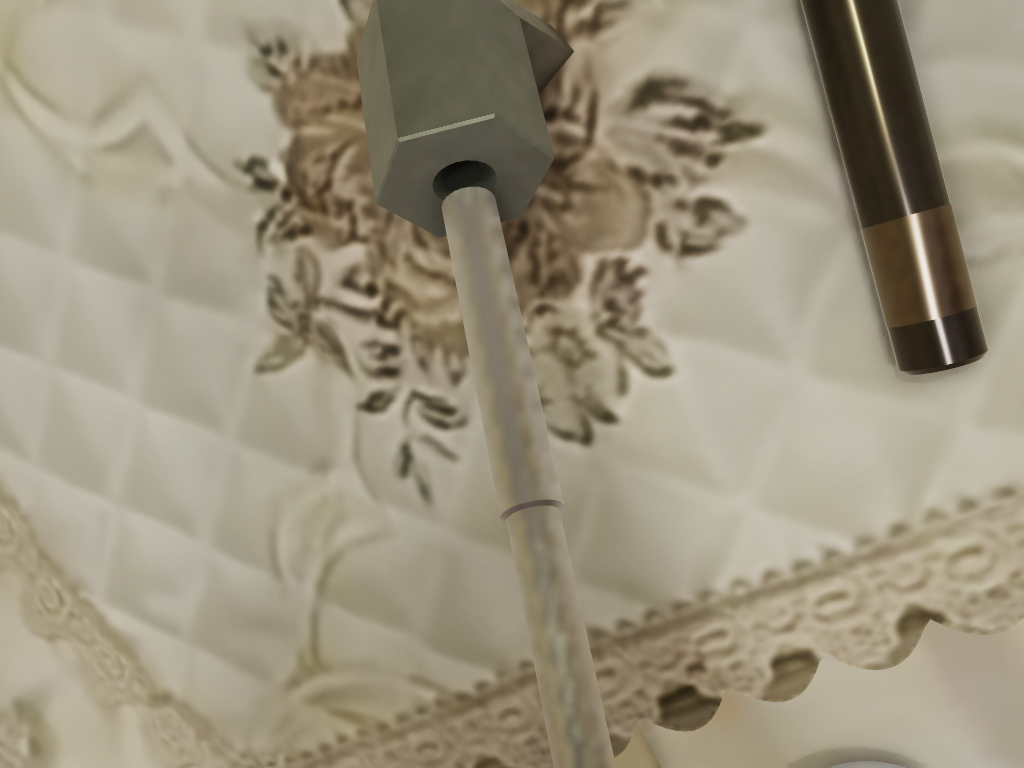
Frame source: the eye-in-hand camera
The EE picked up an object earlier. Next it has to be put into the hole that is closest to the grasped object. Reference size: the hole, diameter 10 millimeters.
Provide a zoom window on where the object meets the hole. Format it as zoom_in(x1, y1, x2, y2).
zoom_in(350, 90, 640, 380)
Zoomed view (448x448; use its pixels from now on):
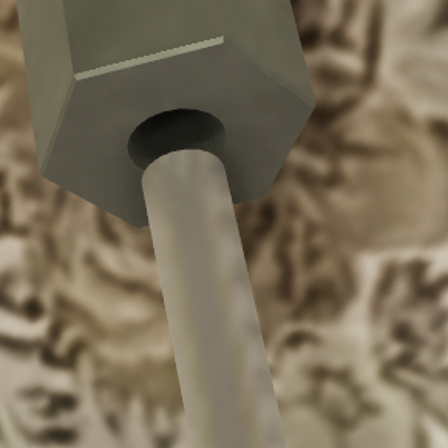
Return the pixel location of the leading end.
x=183, y=177
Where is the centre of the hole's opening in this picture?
x=177, y=143
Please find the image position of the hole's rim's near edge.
x=171, y=109
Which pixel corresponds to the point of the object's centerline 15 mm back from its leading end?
x=209, y=304
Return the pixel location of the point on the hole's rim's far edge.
x=183, y=174
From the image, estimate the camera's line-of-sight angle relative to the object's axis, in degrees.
52
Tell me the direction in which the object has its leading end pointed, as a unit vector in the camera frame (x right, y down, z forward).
[-0.18, -0.87, 0.45]
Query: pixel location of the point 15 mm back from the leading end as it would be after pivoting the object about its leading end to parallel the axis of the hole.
x=207, y=304
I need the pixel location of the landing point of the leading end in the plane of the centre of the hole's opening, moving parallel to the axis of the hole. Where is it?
x=174, y=131
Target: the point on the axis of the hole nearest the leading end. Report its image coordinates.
x=186, y=188
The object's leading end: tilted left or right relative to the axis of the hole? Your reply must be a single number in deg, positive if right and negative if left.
-1
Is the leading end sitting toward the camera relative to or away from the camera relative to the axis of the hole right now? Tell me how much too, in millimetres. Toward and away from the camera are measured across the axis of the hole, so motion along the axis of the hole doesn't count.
1.8 mm toward
